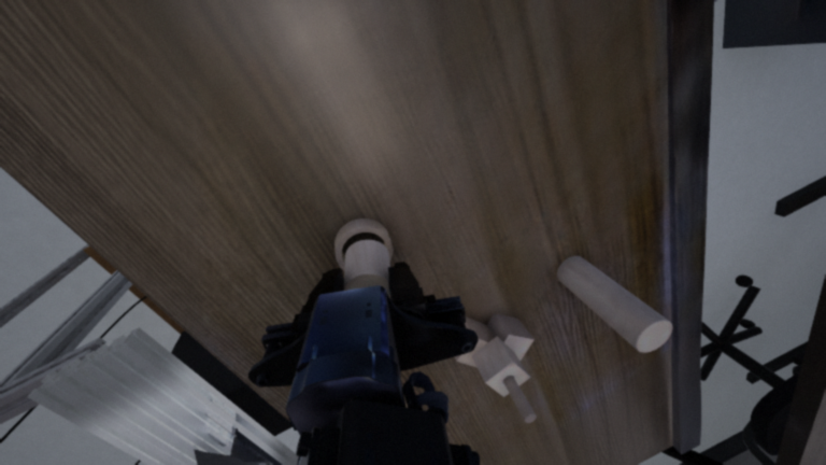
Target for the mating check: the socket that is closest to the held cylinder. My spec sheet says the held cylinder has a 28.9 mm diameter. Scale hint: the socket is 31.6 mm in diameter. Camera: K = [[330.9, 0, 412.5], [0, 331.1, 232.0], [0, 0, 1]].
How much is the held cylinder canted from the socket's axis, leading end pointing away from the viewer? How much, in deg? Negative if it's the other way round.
-12
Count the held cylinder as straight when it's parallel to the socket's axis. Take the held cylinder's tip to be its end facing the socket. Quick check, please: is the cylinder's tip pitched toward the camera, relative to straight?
Yes
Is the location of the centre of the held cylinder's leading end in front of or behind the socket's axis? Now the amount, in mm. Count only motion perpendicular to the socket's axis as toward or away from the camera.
In front, 5.0 mm
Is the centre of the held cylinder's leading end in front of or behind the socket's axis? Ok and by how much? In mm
In front, 5.0 mm
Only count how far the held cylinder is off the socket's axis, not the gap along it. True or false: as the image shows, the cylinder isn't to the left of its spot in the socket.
True
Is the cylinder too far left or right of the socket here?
right
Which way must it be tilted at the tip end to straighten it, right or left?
left
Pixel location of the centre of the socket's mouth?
(364, 253)
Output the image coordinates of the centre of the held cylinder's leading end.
(367, 255)
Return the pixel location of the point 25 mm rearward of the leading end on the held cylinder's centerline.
(368, 284)
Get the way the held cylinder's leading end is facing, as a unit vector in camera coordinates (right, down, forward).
[-0.13, -0.63, 0.77]
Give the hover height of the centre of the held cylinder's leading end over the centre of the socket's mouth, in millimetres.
13.4 mm
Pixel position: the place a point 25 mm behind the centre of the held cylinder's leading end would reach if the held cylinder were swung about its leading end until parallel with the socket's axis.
(372, 276)
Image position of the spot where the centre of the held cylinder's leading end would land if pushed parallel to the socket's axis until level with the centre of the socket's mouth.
(365, 246)
